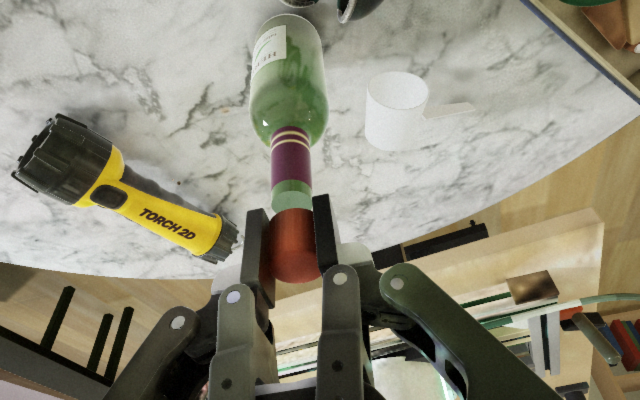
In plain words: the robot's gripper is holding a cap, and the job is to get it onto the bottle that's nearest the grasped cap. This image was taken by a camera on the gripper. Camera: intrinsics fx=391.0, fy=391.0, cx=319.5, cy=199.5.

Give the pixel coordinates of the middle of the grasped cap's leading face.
(296, 226)
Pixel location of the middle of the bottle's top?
(292, 205)
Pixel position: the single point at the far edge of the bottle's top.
(292, 218)
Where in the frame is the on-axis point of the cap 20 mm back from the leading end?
(297, 264)
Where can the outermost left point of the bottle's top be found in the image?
(271, 205)
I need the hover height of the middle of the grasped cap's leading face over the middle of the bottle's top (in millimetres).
23 mm
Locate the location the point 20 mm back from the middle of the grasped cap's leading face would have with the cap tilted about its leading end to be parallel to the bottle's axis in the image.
(297, 266)
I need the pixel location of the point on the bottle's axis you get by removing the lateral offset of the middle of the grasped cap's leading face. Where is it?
(293, 243)
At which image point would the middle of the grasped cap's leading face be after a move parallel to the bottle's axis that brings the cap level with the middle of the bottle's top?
(294, 187)
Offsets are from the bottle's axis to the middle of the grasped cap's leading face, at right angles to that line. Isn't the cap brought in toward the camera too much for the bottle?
Yes
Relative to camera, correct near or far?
Far
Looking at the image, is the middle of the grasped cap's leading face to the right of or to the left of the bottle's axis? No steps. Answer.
Right
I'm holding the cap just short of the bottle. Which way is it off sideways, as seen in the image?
Right.
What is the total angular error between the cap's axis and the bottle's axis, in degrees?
3°
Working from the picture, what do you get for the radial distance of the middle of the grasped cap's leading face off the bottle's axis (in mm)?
12 mm
